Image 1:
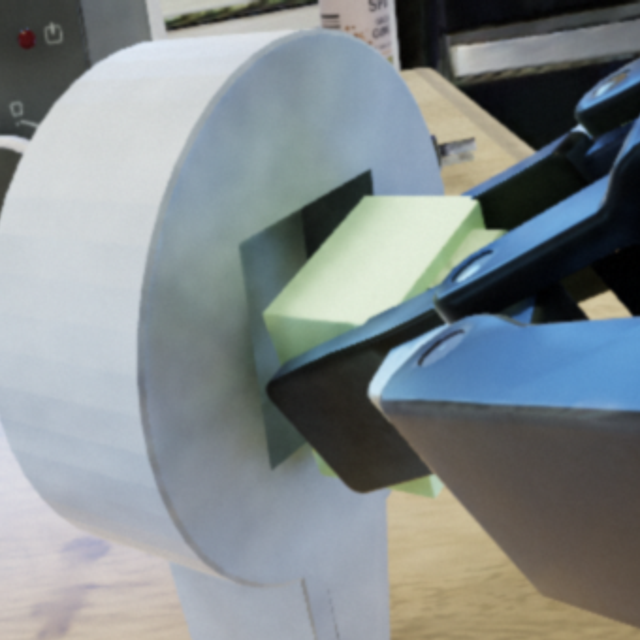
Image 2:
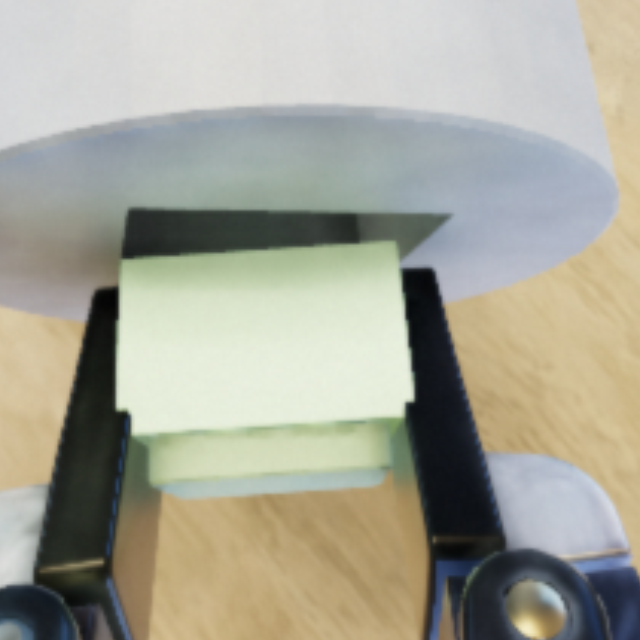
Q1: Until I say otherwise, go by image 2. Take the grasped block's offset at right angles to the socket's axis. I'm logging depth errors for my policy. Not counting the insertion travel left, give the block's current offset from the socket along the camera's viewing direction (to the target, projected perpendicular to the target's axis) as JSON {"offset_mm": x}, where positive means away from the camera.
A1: {"offset_mm": 3.1}
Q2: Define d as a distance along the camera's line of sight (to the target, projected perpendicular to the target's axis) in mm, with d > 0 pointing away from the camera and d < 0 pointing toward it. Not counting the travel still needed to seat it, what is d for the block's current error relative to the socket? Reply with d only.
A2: 3.1
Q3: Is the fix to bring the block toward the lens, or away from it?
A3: Toward the lens, 3.1 mm.
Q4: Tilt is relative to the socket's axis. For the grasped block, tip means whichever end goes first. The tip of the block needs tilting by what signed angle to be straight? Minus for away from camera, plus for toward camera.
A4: +2°
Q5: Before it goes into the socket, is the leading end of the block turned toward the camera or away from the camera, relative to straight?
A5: away
